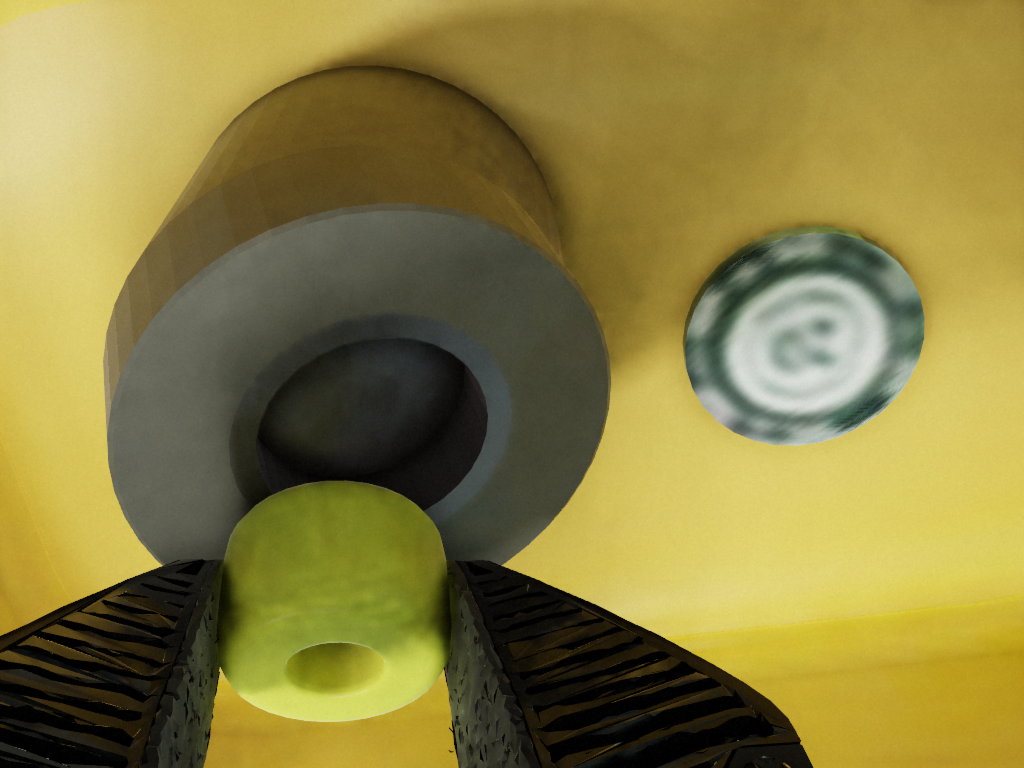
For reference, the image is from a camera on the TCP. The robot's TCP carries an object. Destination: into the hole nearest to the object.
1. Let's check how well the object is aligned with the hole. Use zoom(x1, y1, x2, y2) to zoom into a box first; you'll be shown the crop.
zoom(120, 260, 610, 750)
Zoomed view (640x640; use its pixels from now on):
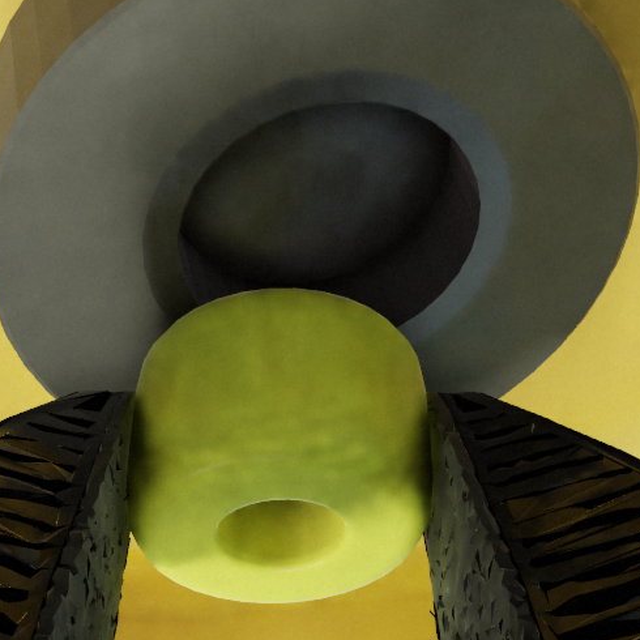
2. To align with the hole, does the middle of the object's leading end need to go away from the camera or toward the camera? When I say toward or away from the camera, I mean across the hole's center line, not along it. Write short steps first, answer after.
Leading end at [282, 366], hole at [333, 231]
Gap along the axis ≈ 5.6 mm
Pushed straight in, it lands at [272, 330]
Its miss has a component of 75.7 px away from the camera
Scale that way ≈ 7.71 px/mm
Offset = 75.7 / 7.71 = 9.8 mm
So: Toward
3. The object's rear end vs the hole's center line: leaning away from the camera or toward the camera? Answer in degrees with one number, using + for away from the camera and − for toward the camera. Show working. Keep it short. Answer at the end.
Leading end at [282, 366]
10 mm back along its center line: [281, 452]
If it were straight, that would be at [301, 436]
The difference has a component of 11.6 px away from the camera
At about 7.59 px/mm, that's 11.6 / 7.59 = 1.5 mm
Its rear end leans asin(1.5 / 10) = 9° that way, so its leading end points toward the camera
So: 9
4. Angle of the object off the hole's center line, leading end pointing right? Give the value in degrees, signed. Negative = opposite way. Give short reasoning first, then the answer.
Leading end at [282, 366]
10 mm back along its center line: [281, 452]
If it were straight, that would be at [301, 436]
The difference has a component of 24.1 px left
At about 10.82 px/mm, that's 24.1 / 10.82 = 2.2 mm
Its rear end leans asin(2.2 / 10) = 13° that way, so its leading end points right
So: 13
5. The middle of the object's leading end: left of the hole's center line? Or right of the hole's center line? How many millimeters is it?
Left, 8.7 mm
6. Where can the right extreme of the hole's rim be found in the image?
[478, 185]
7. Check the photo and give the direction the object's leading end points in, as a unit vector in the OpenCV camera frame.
[-0.10, -0.71, 0.69]
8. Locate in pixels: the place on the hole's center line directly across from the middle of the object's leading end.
[345, 266]
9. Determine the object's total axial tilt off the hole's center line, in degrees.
16 degrees
